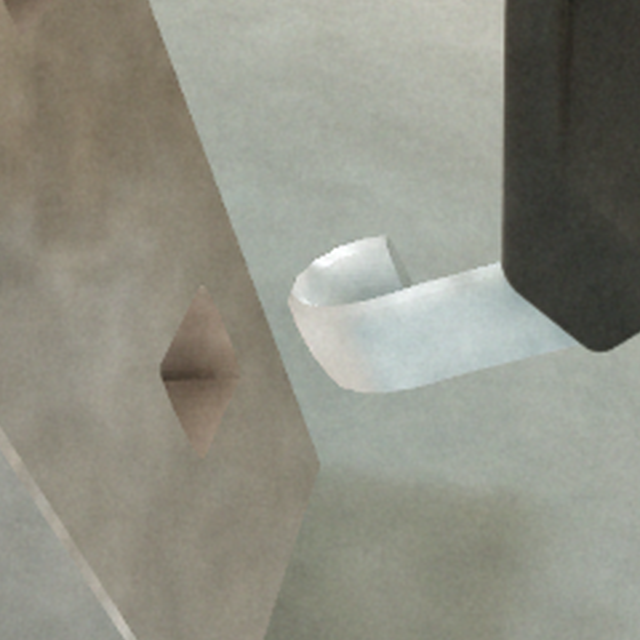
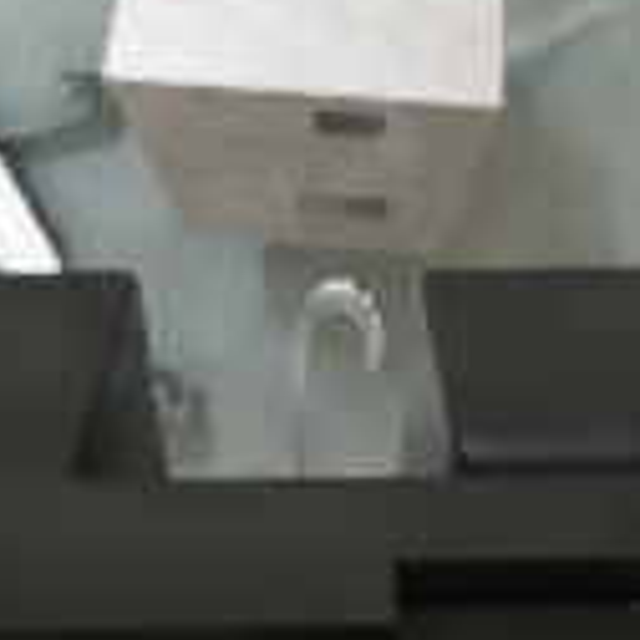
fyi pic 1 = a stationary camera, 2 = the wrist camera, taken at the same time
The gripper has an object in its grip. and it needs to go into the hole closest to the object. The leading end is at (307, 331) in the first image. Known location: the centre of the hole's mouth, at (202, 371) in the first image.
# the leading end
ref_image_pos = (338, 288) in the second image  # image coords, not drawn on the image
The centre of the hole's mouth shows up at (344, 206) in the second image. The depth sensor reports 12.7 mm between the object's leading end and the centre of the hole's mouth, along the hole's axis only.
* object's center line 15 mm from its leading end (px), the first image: (451, 295)
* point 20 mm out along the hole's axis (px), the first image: (389, 365)
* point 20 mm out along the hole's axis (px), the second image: (334, 348)
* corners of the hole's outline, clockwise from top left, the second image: (295, 191), (395, 199), (391, 219), (297, 211)
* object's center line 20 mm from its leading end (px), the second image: (339, 443)
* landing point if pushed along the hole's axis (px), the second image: (345, 198)
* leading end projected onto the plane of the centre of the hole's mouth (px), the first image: (187, 336)
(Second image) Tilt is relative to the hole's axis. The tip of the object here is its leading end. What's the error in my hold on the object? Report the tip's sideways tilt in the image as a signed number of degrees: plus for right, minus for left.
-5°
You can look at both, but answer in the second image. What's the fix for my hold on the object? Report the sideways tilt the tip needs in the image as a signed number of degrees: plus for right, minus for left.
5°
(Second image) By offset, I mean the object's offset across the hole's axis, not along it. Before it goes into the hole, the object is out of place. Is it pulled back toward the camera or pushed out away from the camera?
Pulled back
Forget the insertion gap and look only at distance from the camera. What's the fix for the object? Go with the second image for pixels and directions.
Move it away from the camera.
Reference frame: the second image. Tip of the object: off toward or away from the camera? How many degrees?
Away, 10°
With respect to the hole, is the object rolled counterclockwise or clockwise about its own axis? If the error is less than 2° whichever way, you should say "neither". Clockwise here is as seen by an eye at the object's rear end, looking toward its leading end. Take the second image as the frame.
neither
